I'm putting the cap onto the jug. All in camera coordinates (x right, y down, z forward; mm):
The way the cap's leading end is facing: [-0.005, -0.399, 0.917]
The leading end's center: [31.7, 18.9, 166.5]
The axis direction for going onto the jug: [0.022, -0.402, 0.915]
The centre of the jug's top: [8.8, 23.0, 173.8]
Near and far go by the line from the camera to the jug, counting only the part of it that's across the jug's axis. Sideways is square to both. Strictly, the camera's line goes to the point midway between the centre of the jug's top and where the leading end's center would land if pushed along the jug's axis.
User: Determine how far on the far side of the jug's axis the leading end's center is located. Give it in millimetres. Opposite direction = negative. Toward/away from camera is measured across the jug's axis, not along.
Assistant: -2

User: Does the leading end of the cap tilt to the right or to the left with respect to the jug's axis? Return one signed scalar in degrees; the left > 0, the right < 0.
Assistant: 2

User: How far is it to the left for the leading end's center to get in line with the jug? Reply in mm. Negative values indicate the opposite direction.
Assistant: 24
